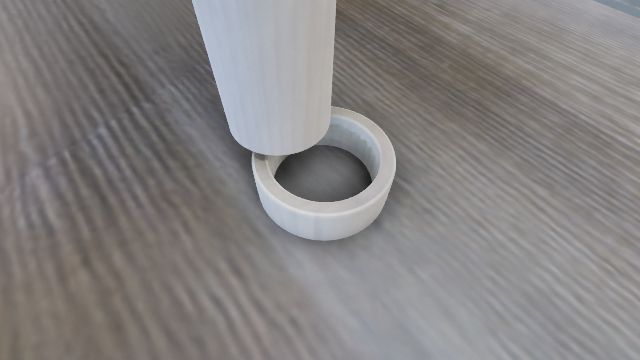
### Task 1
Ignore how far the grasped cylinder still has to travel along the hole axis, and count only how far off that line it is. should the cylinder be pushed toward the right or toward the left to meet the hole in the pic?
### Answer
toward the right

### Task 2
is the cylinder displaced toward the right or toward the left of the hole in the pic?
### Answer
toward the left

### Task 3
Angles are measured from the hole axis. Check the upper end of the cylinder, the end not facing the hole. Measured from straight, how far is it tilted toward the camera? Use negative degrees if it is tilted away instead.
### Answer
-2°

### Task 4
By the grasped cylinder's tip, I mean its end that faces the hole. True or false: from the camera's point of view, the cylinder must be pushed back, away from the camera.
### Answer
False
